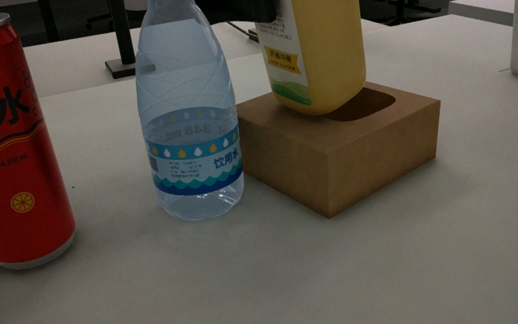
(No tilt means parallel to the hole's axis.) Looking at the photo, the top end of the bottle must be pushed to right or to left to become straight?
right
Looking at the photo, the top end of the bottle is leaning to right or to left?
left
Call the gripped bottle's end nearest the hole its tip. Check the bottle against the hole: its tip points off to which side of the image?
Right
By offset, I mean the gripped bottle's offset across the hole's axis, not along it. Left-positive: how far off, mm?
17.9 mm
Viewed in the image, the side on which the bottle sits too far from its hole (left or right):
Left
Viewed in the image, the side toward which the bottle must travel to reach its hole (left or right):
Right
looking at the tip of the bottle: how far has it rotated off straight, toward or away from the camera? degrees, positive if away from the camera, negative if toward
+12°
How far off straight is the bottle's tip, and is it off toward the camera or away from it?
12°, away from the camera
